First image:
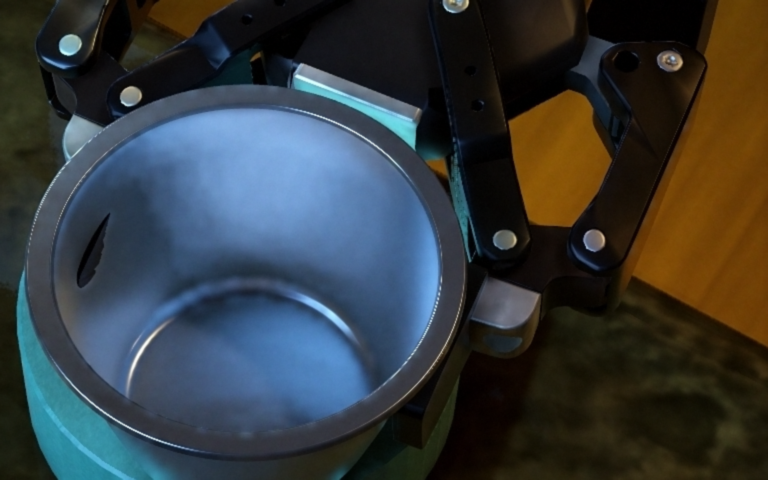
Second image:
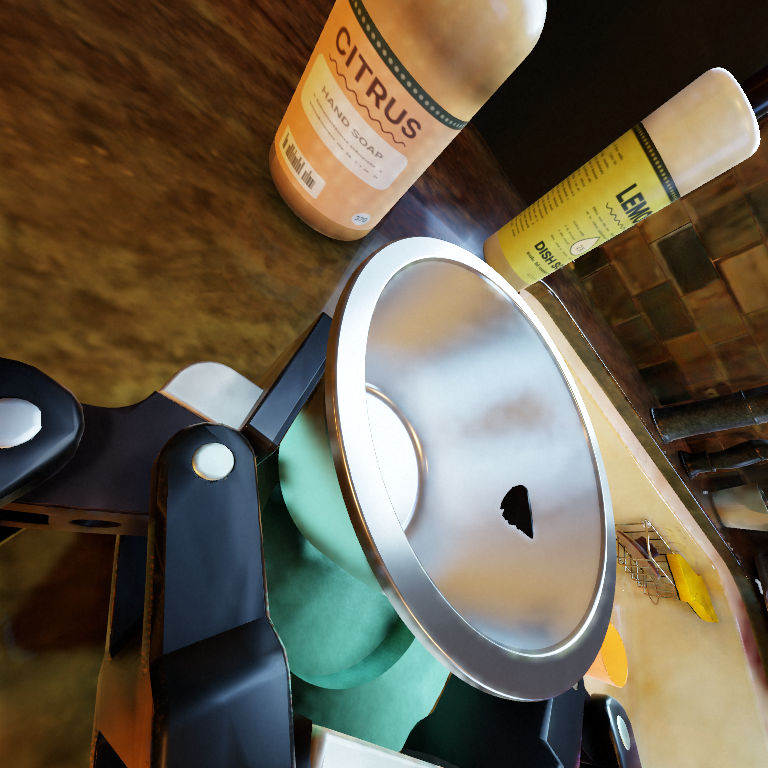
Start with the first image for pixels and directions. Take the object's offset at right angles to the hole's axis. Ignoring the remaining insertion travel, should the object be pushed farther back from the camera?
Yes.
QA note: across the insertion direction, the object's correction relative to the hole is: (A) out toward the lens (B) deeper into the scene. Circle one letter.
B
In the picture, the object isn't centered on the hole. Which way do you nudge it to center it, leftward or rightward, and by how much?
Leftward, 1.1 mm
